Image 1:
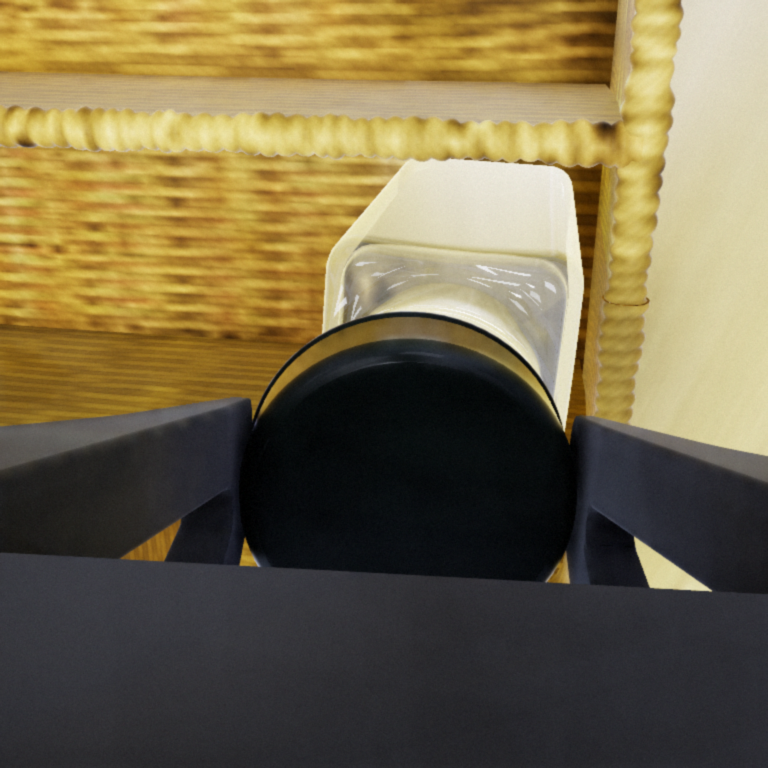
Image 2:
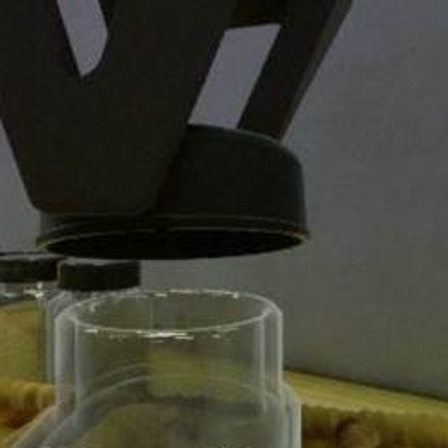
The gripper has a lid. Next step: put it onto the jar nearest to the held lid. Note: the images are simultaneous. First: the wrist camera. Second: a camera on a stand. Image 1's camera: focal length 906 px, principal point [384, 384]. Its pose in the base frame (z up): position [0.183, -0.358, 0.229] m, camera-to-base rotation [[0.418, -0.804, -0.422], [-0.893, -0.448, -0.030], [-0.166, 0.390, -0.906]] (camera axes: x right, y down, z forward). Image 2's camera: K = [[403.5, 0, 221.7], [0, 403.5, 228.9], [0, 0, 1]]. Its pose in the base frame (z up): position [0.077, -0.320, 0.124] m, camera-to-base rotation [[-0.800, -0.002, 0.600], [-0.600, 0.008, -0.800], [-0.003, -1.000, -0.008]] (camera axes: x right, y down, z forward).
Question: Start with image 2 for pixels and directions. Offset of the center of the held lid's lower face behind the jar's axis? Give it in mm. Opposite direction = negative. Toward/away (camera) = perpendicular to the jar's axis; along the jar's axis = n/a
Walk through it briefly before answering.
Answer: Image 2: leading end at [178, 249], jar at [172, 305]
Image 1: leading end at [406, 463], jar at [430, 421]
Let g be the gap along the axis, d the offset away from image 2's camera, and s the offset to the right in image 2
s ≈ 1.1 mm
In image 2 it looks 9.2 mm out along the axis: 0.98 g + 0.19 d = 9.2
In image 1 it looks -1.6 mm across the axis (right is positive): 0.85 d + 0.52 s = -1.6
Solving: g = 9.9 mm, d = -2.6 mm
Answer: -2.6
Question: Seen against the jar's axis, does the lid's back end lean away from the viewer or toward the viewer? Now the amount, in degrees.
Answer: 10 degrees away
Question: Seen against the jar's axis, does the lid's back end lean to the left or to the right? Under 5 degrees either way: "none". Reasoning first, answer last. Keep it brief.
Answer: Leading end at [178, 249]
10 mm back along its center line: [177, 191]
If it were straight, that would be at [178, 189]
The difference has a component of 1.0 px to the left
At about 5.95 px/mm, that's 1.0 / 5.95 = 0.2 mm
Its back end leans asin(0.2 / 10) = 1° that way, so its leading end points to the right
Answer: none
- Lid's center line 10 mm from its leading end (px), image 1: [407, 496]
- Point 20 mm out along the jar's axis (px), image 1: [411, 489]
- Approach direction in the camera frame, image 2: [0.00, 1.00, 0.01]
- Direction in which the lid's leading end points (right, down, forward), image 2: [0.04, 0.99, -0.16]
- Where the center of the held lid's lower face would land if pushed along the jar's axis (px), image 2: [178, 308]
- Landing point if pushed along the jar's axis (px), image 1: [416, 432]
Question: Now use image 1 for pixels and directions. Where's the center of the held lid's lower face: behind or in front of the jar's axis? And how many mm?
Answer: 2.3 mm behind
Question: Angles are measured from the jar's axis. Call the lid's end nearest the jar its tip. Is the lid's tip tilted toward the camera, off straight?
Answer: No.
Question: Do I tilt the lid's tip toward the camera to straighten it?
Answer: Yes.
